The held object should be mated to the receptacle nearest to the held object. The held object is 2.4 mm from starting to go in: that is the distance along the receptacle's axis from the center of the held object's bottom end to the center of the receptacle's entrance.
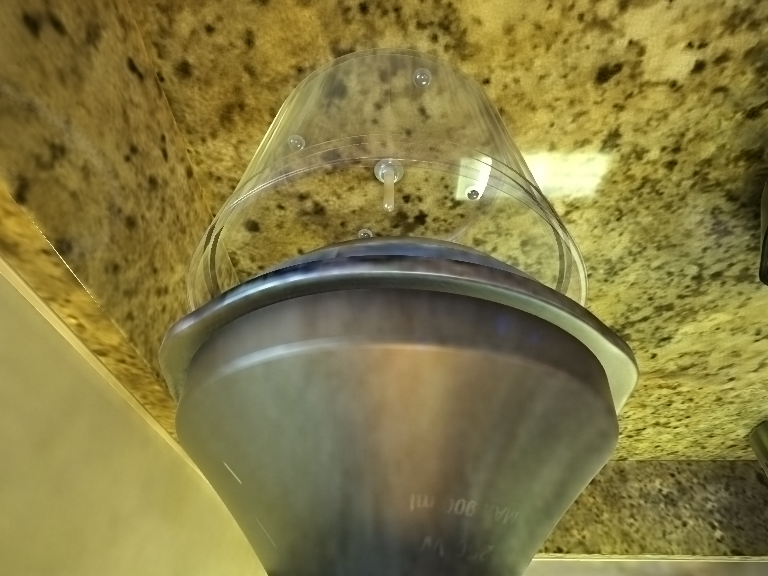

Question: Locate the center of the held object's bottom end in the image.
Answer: [395, 343]

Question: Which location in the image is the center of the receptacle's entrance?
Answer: [386, 327]

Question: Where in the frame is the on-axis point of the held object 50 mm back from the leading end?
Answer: [393, 488]

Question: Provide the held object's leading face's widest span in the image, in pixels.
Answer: 296 px

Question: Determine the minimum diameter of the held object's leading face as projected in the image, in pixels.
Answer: 175 px

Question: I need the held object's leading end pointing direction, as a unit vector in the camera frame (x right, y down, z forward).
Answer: [0.03, -0.75, 0.66]

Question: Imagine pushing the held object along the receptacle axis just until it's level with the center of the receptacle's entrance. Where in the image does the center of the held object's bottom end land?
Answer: [395, 337]

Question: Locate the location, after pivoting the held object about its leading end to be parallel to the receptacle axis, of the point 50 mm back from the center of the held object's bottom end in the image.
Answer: [396, 488]

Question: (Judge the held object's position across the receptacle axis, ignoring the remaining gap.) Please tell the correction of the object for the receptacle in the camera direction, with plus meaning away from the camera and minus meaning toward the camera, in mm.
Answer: -6 mm

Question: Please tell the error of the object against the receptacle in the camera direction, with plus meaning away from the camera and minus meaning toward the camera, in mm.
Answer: +6 mm

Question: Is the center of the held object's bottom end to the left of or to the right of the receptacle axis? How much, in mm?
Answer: Right, 3 mm

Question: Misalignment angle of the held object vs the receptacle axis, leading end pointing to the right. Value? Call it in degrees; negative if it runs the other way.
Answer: 1.1

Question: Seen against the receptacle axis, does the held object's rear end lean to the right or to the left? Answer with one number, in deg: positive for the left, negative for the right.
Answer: 1.1

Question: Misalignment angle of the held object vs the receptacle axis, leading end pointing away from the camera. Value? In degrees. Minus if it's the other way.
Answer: -0.2

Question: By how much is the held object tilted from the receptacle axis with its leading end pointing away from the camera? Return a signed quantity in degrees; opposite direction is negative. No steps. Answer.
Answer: -0.2
